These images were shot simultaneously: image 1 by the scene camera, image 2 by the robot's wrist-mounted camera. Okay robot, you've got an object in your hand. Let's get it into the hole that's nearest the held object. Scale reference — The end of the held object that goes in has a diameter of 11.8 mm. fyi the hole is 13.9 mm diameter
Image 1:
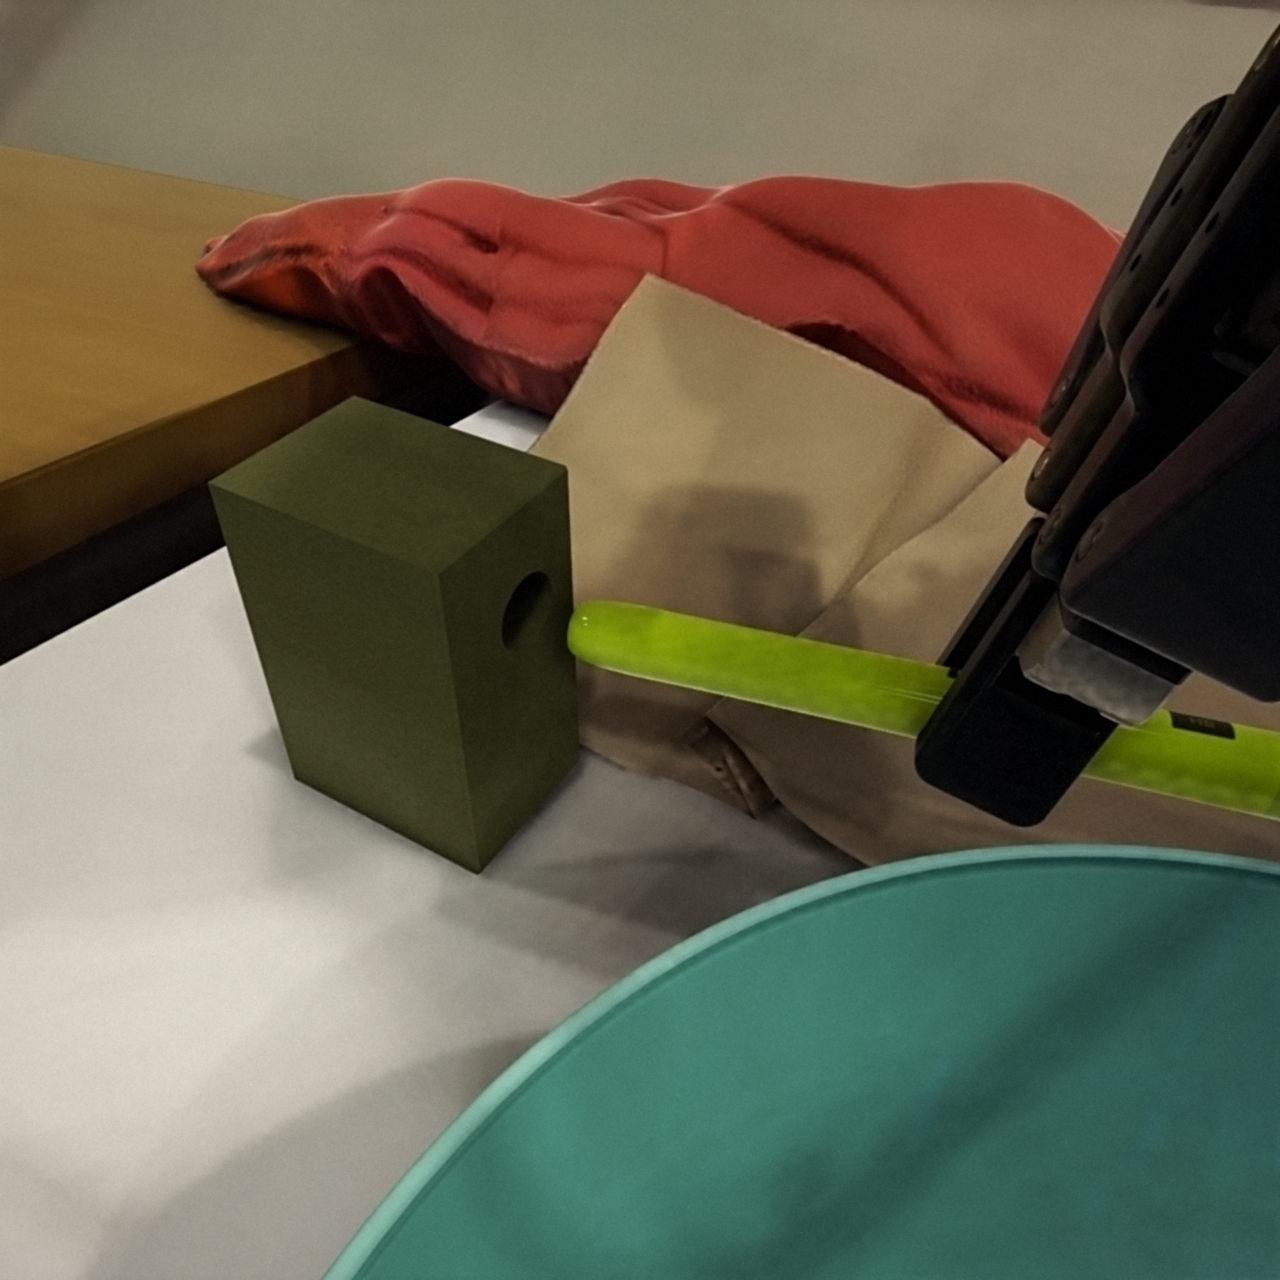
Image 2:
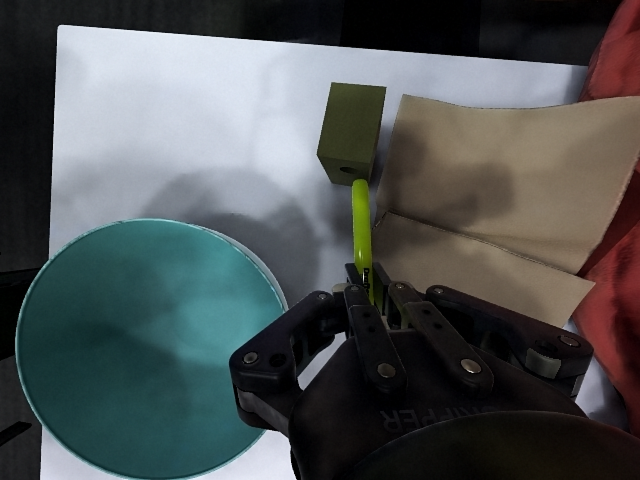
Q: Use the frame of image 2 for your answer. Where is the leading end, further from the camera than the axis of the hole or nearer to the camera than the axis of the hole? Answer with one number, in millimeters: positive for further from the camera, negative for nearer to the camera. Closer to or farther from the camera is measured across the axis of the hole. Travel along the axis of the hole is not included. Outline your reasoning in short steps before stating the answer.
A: Image 2: leading end at [359, 180], hole at [349, 170]
Image 1: leading end at [573, 627], hole at [527, 612]
Let g be the gap along the axis, d the offset away from image 2's camera, and s the offset to the right in image 2
s ≈ 8.2 mm
In image 2 it looks 5.1 mm out along the axis: 0.96 g + 0.28 d - 0.01 s = 5.1
In image 1 it looks -0.6 mm across the axis (down is positive): 0.76 d - 0.65 s = -0.6
Solving: g = 3.6 mm, d = 6.2 mm
Answer: 6.2
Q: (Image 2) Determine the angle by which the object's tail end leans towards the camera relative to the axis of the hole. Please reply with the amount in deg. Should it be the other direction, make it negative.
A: 0
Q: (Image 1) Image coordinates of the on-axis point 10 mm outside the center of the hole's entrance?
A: [579, 632]
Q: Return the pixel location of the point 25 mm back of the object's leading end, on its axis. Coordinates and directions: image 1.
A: [716, 657]
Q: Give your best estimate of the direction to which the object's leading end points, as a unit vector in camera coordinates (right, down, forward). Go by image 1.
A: [-0.96, -0.20, 0.20]
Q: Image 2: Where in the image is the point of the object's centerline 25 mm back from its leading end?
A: [361, 215]
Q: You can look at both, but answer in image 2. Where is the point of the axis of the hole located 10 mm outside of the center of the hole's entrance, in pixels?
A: [346, 185]
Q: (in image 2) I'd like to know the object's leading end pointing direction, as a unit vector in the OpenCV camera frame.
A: [-0.05, -1.00, 0.00]
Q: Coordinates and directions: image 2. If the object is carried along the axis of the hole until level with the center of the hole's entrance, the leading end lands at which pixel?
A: [360, 175]
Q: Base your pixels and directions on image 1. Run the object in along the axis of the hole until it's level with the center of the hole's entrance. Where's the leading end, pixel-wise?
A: [555, 620]
